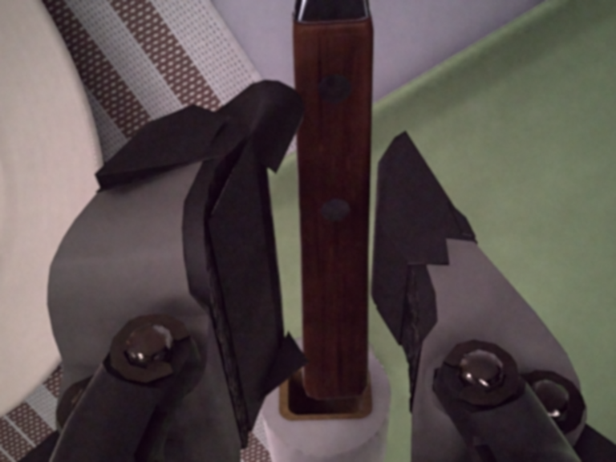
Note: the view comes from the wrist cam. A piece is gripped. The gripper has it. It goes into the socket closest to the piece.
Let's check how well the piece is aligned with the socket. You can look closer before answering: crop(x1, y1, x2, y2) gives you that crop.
crop(250, 202, 510, 462)
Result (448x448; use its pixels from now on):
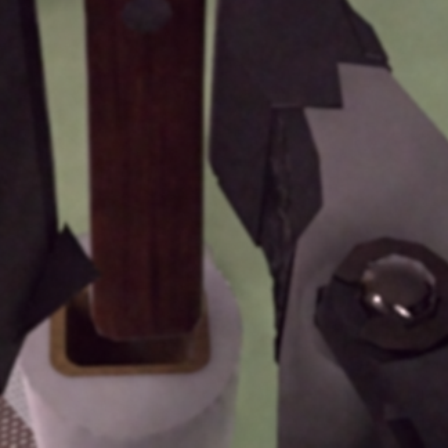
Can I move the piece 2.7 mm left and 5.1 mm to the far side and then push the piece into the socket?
No. Swing the piece's tail end 8° to the near side, pivoting on its leading end. Turn it 3° clockwise, as seen from its tail end. Then make that move, and slide it straight in.
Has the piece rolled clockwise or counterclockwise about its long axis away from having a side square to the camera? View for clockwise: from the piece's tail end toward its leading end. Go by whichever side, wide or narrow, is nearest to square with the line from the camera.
counterclockwise
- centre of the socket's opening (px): (129, 327)
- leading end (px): (146, 317)
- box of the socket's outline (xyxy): [64, 287, 196, 368]
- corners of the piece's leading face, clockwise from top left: (99, 297), (189, 291), (195, 339), (102, 345)
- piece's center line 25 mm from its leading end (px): (145, 205)
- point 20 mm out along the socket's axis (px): (126, 262)
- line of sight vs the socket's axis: 27°
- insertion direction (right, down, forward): [0.04, 0.64, 0.77]
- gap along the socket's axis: 12.7 mm
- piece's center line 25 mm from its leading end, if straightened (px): (144, 228)
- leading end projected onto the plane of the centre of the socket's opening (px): (147, 356)
